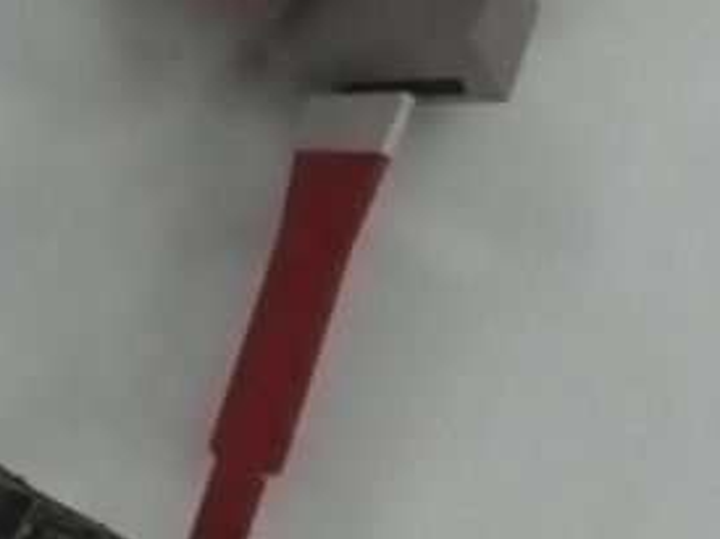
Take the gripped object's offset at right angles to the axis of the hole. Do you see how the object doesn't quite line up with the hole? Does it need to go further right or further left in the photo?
It needs to go further right.
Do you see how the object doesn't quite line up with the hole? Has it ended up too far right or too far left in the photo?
It's ended up too far left.
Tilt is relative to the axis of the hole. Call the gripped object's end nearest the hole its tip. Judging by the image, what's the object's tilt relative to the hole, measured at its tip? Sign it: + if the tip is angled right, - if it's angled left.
-7°
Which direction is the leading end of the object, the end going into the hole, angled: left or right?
left
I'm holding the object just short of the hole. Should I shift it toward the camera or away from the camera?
I should shift it away from the camera.
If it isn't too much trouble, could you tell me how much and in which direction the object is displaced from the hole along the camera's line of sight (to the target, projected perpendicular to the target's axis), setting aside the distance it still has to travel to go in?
3 mm toward the camera
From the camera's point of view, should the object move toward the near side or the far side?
Toward the far side.
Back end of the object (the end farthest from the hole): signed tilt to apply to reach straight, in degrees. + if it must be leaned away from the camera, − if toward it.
-16°
